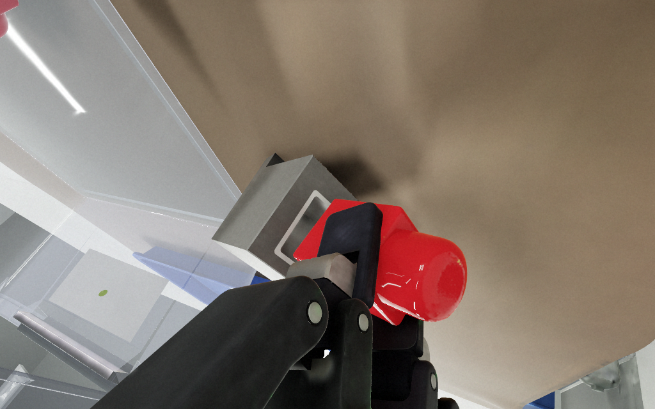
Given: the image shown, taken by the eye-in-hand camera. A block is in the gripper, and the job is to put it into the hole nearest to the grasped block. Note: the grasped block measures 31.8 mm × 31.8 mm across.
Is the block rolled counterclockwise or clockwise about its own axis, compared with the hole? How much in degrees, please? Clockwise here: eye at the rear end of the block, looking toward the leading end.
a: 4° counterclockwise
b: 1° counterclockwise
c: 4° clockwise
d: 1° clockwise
c
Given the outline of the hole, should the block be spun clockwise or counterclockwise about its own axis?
counterclockwise
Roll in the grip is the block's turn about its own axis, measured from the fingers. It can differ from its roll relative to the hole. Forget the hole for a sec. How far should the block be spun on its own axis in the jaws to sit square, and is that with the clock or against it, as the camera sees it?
2 degrees against the clock
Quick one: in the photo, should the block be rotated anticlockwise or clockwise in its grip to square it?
It should be rotated anticlockwise in its grip.
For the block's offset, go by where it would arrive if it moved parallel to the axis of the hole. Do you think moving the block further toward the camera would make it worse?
Yes
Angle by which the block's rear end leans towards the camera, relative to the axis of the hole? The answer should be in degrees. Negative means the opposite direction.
-4
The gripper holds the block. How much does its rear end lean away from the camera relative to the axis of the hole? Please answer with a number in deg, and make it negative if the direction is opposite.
4
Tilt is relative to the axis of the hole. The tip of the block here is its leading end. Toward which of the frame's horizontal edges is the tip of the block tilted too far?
Toward the top edge
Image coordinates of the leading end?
(335, 247)
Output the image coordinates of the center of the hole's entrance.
(321, 240)
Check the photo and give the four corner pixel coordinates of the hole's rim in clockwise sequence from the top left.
(315, 195), (356, 232), (326, 285), (279, 250)
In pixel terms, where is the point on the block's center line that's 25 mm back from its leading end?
(375, 260)
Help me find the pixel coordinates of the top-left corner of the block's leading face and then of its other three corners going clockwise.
(335, 197), (371, 240), (334, 295), (291, 255)
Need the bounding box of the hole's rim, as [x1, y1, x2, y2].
[279, 195, 356, 285]
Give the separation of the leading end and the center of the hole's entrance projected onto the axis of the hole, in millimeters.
17.7
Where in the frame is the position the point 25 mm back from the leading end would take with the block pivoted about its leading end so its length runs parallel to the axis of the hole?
(373, 253)
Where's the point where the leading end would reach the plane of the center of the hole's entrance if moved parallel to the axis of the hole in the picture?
(314, 243)
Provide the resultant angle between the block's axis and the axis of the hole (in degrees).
6
